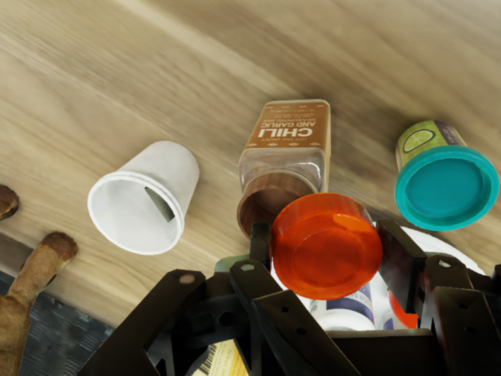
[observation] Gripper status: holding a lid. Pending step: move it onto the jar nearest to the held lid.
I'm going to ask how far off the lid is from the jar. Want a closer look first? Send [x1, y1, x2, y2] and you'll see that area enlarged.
[200, 96, 480, 376]
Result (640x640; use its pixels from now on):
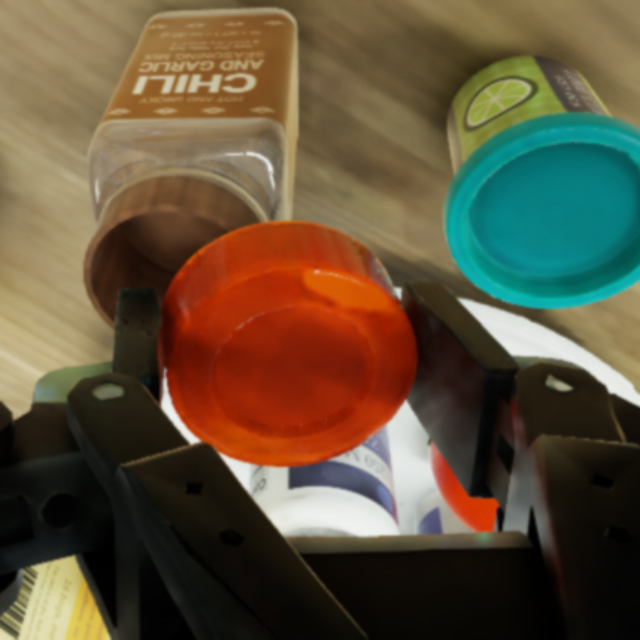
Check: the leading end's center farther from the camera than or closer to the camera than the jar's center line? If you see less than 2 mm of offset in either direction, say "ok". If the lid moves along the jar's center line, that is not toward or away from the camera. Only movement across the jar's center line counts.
ok
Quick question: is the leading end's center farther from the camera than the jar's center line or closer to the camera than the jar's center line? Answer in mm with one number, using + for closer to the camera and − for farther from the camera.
1.1
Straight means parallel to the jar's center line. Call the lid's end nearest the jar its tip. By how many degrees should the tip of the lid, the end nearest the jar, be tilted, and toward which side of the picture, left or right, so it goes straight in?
12° to the right
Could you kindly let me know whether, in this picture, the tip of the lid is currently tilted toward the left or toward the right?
The tip is tilted toward the left.
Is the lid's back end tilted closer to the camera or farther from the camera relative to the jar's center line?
Closer
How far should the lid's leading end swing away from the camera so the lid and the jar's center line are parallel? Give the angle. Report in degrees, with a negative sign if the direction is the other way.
-6
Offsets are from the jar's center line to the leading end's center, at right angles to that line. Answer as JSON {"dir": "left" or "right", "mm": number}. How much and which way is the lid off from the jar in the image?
{"dir": "right", "mm": 20.6}
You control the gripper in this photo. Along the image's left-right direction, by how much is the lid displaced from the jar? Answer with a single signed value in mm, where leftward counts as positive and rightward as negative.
-20.6 mm
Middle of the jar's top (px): (173, 284)
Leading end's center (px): (276, 324)
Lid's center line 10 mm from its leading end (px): (286, 356)
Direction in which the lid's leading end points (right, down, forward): [-0.01, -0.45, 0.89]
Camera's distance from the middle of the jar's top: 17.7 cm
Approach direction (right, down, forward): [0.19, -0.53, 0.83]
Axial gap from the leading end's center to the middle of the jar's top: 8.5 mm
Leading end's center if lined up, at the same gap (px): (167, 310)
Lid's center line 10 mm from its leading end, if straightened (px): (274, 359)
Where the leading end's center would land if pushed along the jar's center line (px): (278, 296)
